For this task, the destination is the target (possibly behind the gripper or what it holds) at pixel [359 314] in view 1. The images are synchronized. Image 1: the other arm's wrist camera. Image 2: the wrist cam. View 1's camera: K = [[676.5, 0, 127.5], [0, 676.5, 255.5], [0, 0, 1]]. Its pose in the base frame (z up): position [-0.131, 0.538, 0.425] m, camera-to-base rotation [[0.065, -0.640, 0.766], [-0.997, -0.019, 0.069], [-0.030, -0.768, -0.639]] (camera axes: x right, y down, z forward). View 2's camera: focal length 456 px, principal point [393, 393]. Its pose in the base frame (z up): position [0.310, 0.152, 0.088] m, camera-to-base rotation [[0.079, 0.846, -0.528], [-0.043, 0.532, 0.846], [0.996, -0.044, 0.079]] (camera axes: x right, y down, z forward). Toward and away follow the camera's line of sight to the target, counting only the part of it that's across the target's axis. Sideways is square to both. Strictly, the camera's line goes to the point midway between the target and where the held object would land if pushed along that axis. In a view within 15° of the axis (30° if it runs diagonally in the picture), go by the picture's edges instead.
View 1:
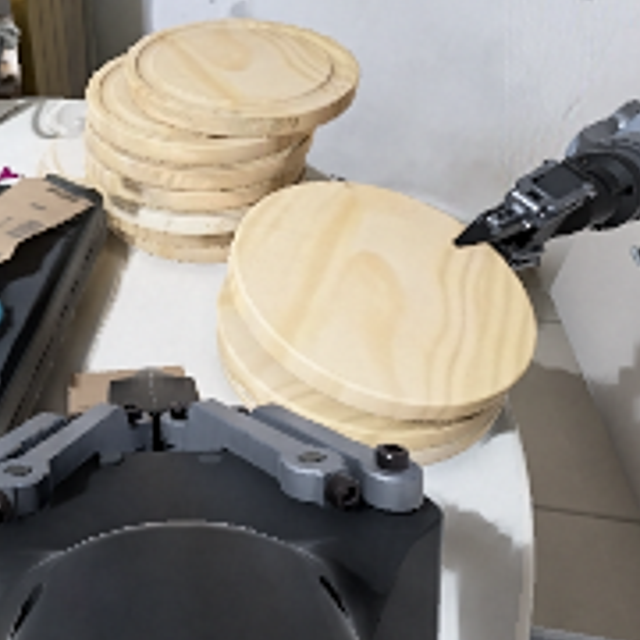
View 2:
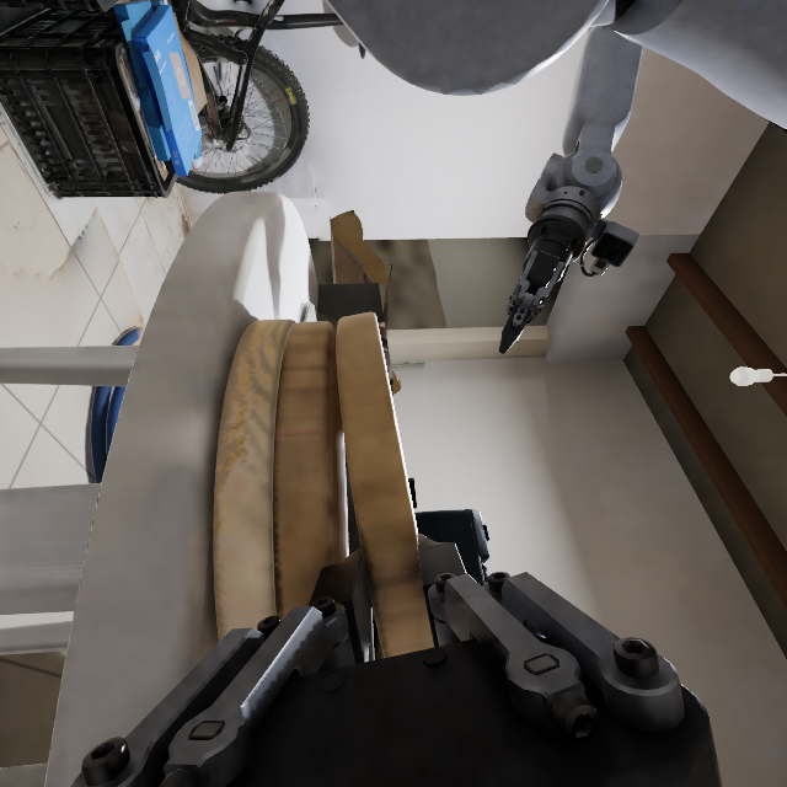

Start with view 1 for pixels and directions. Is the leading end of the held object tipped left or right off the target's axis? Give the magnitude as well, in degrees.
left, 9°

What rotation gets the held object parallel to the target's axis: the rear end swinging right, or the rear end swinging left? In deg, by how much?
left, 9°

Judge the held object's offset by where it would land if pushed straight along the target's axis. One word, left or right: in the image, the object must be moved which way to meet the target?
left

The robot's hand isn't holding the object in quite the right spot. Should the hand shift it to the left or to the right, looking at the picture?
It should shift it to the left.

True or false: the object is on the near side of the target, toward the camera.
False

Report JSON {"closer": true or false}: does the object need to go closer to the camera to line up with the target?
{"closer": true}

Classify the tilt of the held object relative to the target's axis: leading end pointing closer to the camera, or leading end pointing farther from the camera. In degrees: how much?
farther, 1°

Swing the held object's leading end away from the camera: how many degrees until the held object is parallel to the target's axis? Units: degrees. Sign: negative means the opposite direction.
-1
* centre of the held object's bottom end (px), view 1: [371, 293]
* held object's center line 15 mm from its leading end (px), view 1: [379, 279]
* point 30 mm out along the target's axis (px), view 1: [367, 283]
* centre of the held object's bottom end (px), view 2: [376, 501]
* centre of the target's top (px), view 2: [341, 505]
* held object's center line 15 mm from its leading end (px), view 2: [402, 496]
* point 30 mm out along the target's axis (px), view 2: [394, 502]
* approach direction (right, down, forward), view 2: [-1.00, 0.04, -0.08]
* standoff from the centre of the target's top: 19.5 mm
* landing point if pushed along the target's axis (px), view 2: [341, 503]
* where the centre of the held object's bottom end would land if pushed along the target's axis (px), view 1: [366, 313]
